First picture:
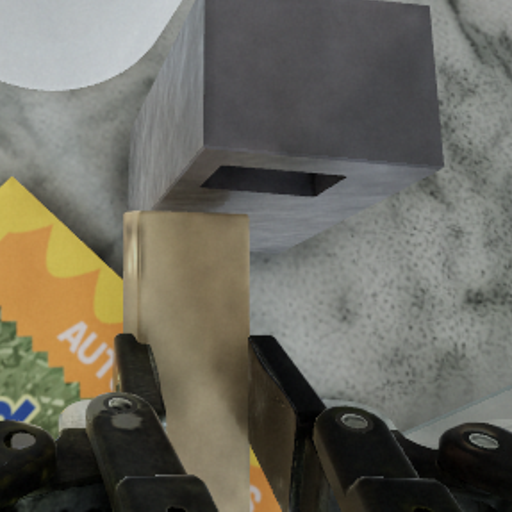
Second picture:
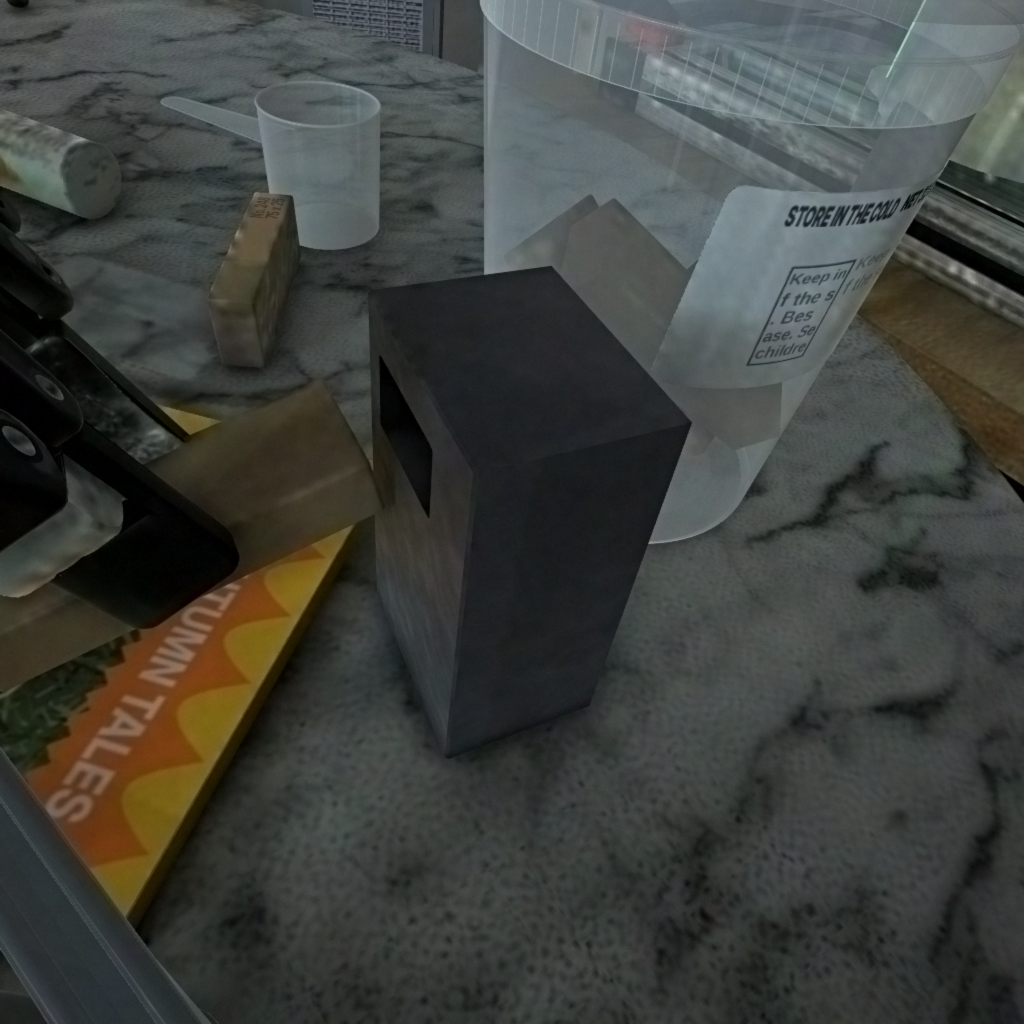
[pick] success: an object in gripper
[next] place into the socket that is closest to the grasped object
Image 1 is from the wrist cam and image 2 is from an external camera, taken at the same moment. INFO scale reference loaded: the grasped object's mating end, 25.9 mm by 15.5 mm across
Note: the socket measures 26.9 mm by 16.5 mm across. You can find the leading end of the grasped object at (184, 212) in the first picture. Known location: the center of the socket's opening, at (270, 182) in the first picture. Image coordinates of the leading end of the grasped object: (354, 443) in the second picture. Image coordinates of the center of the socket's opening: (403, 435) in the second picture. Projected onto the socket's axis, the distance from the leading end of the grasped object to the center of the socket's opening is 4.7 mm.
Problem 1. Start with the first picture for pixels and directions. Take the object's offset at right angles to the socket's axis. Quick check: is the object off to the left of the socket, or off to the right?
It's off to the left.
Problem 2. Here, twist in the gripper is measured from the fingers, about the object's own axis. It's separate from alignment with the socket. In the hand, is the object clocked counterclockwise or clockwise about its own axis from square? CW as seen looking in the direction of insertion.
clockwise
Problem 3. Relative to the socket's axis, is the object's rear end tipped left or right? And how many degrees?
1° left
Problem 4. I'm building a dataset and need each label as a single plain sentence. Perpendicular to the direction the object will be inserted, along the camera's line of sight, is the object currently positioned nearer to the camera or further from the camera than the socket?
It is positioned further from the camera.
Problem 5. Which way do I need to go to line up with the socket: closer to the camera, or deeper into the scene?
Closer to the camera.
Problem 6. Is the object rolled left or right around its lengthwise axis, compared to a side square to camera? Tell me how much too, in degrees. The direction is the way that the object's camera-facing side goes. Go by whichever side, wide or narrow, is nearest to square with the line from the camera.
17° right
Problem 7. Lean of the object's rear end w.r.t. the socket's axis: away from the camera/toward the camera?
away
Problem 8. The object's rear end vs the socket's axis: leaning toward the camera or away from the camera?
away
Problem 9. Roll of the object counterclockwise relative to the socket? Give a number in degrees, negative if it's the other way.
-4
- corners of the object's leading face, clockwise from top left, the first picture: (122, 211), (138, 210), (250, 213), (225, 214)
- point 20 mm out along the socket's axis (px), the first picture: (272, 274)
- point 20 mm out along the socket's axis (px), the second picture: (288, 459)
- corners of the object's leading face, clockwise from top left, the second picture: (322, 375), (370, 462), (387, 510), (341, 426)
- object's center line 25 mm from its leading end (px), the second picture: (233, 495)
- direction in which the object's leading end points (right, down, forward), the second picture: [0.88, -0.42, 0.22]
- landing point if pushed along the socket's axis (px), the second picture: (377, 438)
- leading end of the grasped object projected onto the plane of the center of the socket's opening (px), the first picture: (184, 193)
